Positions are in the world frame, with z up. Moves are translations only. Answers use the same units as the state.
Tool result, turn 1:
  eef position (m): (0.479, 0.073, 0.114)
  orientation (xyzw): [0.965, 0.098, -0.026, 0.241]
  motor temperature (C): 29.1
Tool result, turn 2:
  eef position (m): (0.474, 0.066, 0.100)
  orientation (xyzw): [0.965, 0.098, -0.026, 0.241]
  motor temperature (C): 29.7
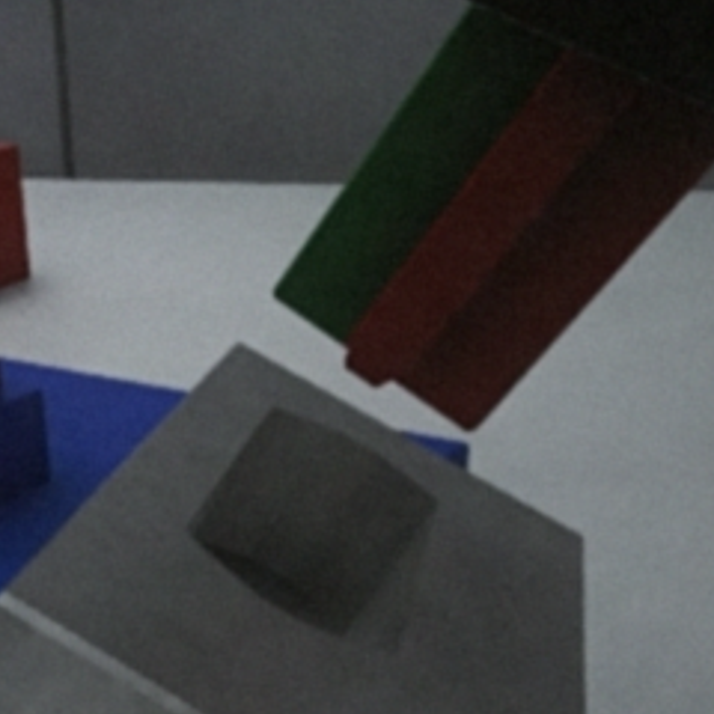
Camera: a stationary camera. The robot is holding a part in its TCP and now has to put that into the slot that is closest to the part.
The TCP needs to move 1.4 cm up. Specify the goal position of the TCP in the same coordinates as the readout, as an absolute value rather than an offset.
(0.474, 0.066, 0.114)
